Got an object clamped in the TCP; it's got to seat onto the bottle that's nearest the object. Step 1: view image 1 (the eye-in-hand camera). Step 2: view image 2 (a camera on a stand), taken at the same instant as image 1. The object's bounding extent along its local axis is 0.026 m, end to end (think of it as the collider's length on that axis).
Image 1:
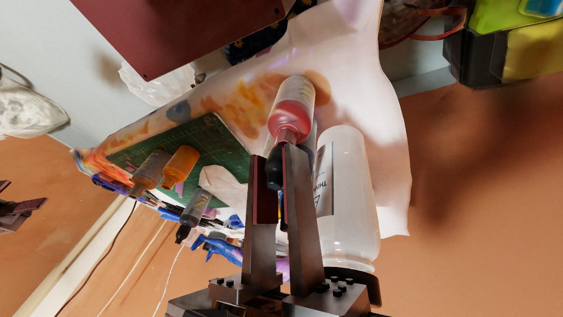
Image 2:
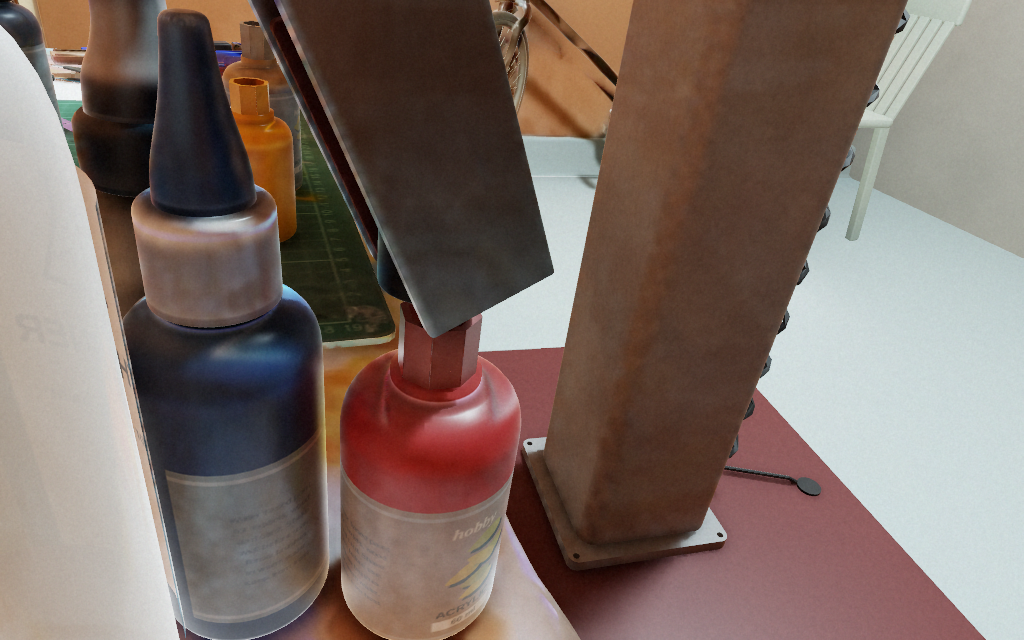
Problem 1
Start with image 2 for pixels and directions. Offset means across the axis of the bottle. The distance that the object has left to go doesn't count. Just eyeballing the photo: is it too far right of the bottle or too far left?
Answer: It's too far left.
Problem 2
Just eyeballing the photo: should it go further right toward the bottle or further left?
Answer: It should go further right.
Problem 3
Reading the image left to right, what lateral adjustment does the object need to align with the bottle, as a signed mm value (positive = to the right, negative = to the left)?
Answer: +1.8 mm
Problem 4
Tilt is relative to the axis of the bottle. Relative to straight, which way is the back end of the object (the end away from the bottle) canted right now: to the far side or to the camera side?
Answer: Far side
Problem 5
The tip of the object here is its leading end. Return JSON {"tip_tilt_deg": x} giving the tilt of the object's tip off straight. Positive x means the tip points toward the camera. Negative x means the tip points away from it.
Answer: {"tip_tilt_deg": 2}
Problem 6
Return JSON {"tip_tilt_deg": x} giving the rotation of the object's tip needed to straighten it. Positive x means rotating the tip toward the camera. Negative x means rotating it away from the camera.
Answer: {"tip_tilt_deg": -2}
